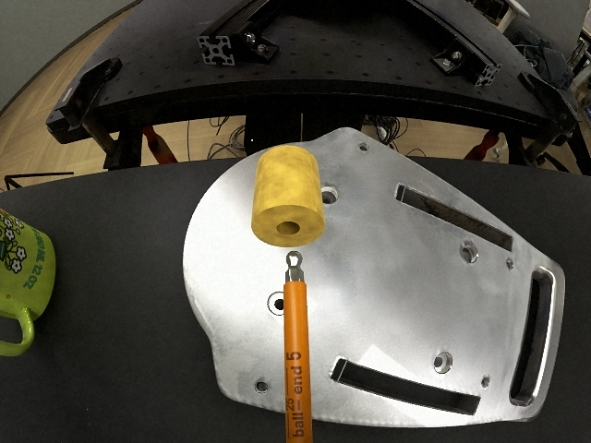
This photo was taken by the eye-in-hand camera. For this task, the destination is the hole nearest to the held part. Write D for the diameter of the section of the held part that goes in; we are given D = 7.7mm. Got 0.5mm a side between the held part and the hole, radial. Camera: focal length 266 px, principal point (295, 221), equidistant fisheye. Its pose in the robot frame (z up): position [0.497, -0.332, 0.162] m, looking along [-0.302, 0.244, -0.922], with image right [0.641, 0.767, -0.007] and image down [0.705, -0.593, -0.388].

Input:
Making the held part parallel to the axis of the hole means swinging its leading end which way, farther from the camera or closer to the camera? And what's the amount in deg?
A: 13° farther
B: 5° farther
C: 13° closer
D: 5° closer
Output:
B
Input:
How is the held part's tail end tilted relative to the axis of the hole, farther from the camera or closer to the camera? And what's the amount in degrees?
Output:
farther, 5°
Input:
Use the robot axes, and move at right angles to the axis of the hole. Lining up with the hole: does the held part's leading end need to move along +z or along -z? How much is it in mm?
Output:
0 mm
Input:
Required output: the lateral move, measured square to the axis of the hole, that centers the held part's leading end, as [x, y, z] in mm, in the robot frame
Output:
[-1.2, -1.4, 0.4]
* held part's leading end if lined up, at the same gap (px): (288, 252)
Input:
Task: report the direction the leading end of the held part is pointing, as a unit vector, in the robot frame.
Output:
[-0.78, 0.61, -0.16]
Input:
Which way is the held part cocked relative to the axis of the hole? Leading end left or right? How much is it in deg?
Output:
0°
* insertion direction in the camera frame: [-0.03, -0.80, 0.60]
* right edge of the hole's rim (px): (300, 228)
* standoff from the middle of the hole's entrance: 10 mm
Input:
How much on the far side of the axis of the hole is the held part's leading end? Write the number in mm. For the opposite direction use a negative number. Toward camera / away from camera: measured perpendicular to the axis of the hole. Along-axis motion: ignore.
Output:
0
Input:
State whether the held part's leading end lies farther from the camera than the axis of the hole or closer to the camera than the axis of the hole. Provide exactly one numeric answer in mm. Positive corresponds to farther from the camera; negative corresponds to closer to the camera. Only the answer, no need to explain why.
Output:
0
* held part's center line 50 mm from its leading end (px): (298, 401)
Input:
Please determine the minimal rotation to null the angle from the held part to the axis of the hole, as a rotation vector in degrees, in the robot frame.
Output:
[-3, -4, 0]
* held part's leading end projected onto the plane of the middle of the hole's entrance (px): (293, 229)
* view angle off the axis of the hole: 55°
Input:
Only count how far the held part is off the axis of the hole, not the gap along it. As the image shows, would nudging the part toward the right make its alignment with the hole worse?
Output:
Yes
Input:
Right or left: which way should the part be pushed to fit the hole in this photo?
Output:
It should be pushed to the left.
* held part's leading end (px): (294, 252)
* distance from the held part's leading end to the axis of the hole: 2 mm
